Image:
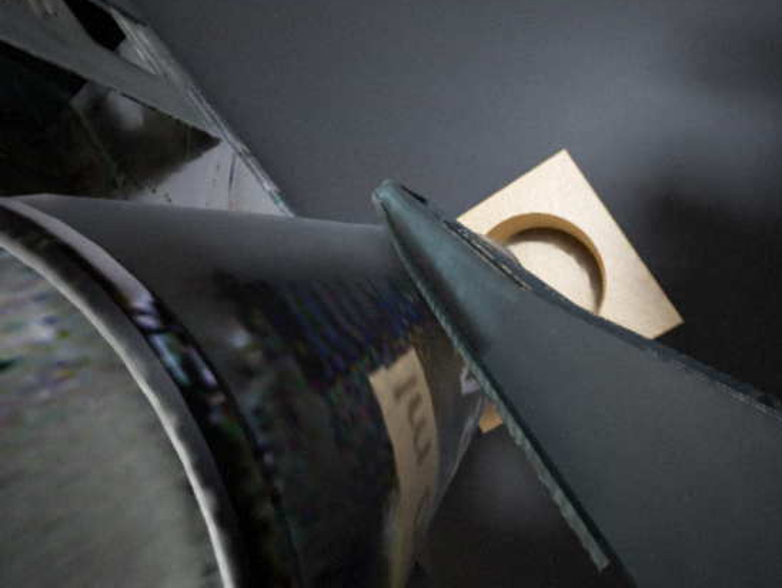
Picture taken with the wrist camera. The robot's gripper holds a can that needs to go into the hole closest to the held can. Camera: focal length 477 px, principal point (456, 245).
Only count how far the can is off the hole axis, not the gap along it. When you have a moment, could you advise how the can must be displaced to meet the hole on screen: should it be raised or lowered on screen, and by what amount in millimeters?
Raised, 7.2 mm
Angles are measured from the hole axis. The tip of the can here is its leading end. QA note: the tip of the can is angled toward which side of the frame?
Left
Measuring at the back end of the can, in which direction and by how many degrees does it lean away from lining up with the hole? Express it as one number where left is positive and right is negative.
-2°
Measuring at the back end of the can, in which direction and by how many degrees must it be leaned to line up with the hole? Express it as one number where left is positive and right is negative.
+2°
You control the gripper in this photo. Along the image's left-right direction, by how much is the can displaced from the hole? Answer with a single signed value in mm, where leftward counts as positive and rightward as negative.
+26.3 mm
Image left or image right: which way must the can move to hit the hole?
Image right
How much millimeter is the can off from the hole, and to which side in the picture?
26.3 mm to the left
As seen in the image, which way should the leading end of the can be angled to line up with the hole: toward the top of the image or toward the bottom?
bottom
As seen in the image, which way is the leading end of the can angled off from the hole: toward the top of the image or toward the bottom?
top
